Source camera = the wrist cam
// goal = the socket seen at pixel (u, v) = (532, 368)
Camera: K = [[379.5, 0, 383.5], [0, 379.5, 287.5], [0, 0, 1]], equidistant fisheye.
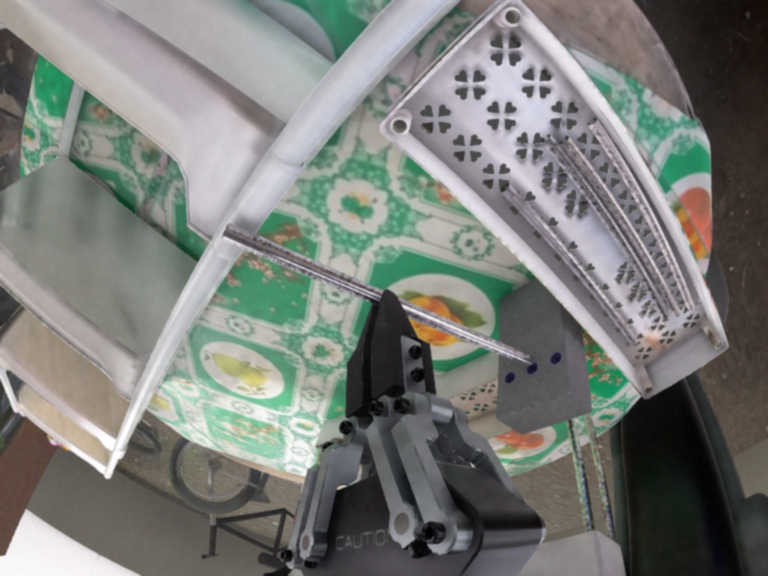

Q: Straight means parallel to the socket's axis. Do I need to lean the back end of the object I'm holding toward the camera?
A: No.
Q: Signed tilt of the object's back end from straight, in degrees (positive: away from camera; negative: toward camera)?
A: -11.8°
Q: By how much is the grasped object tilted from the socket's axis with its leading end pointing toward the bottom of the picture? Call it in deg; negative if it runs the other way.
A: -9.9
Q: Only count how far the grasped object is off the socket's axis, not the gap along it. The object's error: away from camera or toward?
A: Toward the camera.
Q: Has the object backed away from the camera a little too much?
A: No
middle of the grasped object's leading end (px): [529, 360]
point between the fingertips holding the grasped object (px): [384, 292]
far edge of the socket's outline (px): [529, 365]
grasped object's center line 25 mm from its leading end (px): [507, 351]
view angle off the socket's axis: 45.5 degrees
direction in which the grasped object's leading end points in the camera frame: [0.79, 0.35, 0.49]
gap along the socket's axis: 16.5 mm
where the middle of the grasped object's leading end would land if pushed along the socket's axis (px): [542, 371]
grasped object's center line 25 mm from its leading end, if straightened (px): [507, 342]
